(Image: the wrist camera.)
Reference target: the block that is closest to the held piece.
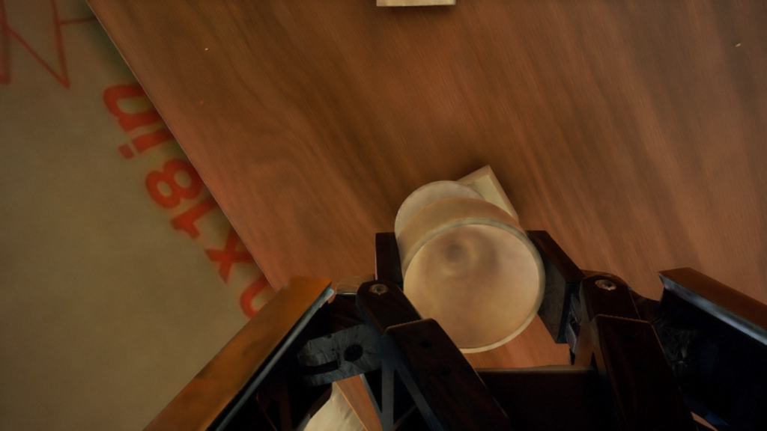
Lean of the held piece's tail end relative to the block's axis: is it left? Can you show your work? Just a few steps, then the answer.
Leading end at (443, 227)
50 mm back along its center line: (466, 278)
If it were straight, that would be at (429, 289)
The difference has a component of 35.1 px right
At about 3.11 px/mm, that's 35.1 / 3.11 = 11.3 mm
Its tail end leans asin(11.3 / 50) = 13° that way, so its leading end points left
Answer: No
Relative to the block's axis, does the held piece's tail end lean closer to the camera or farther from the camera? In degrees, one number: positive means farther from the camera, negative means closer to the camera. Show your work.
Leading end at (443, 227)
50 mm back along its center line: (466, 278)
If it were straight, that would be at (429, 289)
The difference has a component of 14.2 px closer to the camera
At about 2.64 px/mm, that's 14.2 / 2.64 = 5.4 mm
Its tail end leans asin(5.4 / 50) = 6° that way, so its leading end points farther from the camera
Answer: -6
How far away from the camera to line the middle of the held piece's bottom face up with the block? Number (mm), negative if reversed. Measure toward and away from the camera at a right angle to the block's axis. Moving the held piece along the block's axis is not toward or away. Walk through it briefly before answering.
Leading end at (443, 227), block at (474, 217)
Gap along the axis ≈ 10.3 mm
Pushed straight on, it lands at (445, 217)
Its miss has a component of 4.9 px farther from the camera
Scale that way ≈ 2.09 px/mm
Offset = 4.9 / 2.09 = 2.3 mm
Answer: -2.3
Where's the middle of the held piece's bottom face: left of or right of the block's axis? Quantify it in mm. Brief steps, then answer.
Leading end at (443, 227), block at (474, 217)
Gap along the axis ≈ 10.3 mm
Pushed straight on, it lands at (445, 217)
Its miss has a component of 28.3 px left
Scale that way ≈ 2.3 px/mm
Offset = 28.3 / 2.3 = 12.3 mm
Answer: Left, 12.3 mm
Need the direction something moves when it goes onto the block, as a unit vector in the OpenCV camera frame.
[0.20, -0.39, 0.90]
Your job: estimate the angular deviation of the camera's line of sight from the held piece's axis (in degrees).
21 deg
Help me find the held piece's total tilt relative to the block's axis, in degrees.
14 deg
